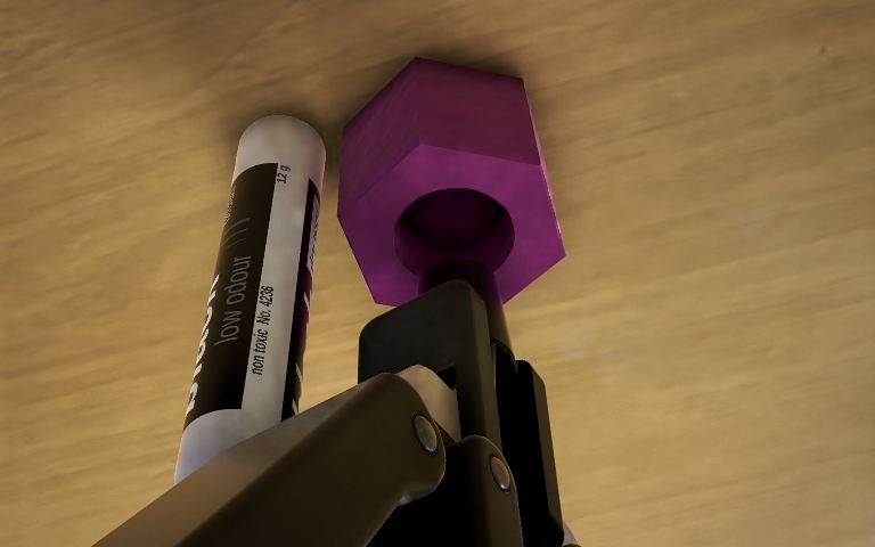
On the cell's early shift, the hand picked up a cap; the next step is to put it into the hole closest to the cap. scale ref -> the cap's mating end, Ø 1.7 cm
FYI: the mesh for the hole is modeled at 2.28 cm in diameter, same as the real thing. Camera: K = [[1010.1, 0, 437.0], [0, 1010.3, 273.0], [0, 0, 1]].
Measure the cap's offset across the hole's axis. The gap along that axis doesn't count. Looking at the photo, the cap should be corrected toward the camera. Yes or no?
Yes

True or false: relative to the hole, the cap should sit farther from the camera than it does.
False
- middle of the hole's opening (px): (454, 238)
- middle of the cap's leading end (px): (458, 287)
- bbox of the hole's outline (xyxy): [393, 188, 514, 284]
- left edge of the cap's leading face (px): (417, 291)
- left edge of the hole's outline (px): (392, 243)
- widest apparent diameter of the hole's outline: 121 px
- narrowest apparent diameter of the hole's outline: 96 px
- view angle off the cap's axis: 40.4 degrees
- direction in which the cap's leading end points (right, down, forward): [-0.03, -0.64, 0.77]
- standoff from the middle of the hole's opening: 5.2 mm
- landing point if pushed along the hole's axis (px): (456, 270)
